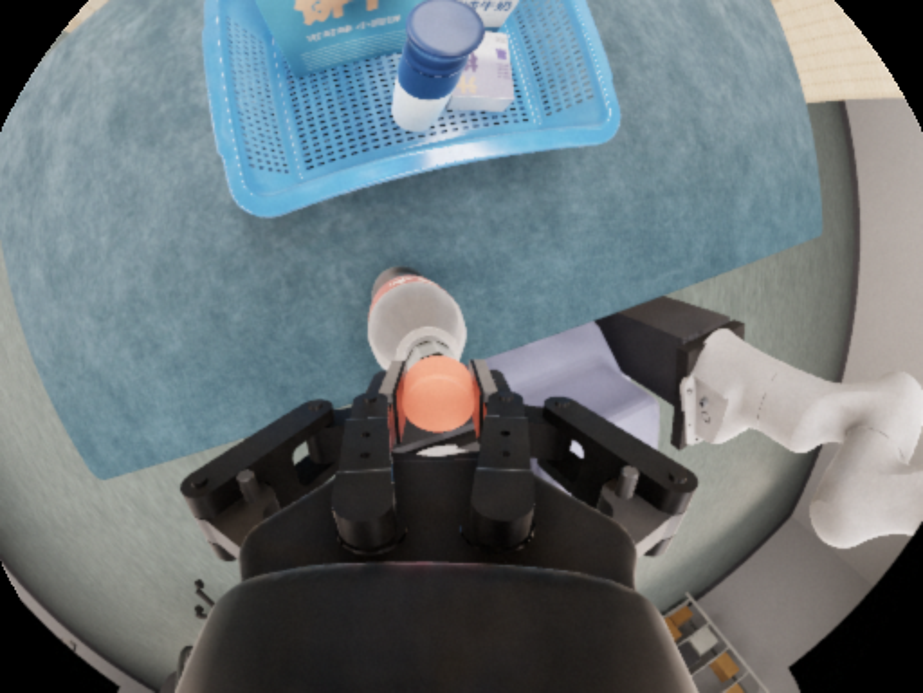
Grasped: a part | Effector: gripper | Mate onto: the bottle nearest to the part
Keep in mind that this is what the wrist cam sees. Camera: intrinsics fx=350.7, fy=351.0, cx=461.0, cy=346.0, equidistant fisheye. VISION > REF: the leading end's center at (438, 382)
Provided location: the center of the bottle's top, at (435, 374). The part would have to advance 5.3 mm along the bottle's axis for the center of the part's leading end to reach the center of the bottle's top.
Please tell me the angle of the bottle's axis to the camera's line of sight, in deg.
24
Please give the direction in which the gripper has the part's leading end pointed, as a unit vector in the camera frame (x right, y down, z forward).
[-0.07, -0.50, 0.86]
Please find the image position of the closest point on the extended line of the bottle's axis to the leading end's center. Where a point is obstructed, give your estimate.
(437, 379)
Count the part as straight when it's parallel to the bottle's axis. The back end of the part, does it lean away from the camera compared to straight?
Yes
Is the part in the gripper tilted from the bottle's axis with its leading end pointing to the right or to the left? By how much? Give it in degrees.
12° right
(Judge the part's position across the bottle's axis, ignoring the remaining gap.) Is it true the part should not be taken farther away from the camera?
Yes
